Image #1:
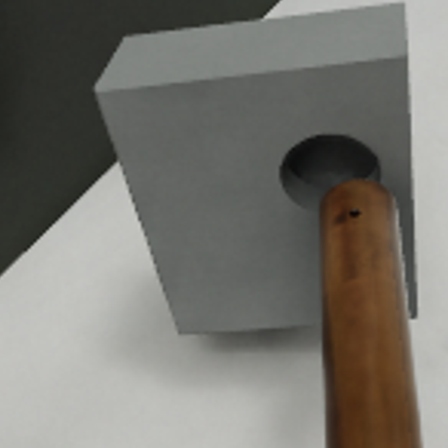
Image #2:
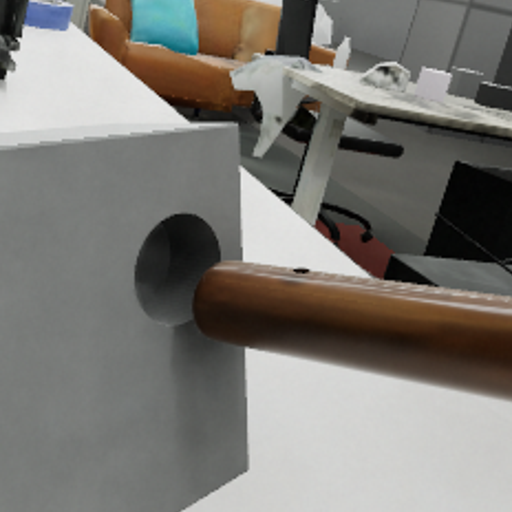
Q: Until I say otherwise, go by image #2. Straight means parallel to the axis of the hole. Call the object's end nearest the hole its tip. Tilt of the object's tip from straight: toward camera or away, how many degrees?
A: Toward, 3°
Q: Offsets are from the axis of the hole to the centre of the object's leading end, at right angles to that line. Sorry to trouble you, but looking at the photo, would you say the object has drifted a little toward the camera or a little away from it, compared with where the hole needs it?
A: away
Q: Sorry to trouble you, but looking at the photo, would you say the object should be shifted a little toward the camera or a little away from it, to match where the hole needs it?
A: toward
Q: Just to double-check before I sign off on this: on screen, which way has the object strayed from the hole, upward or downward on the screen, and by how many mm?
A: Downward, 3.6 mm
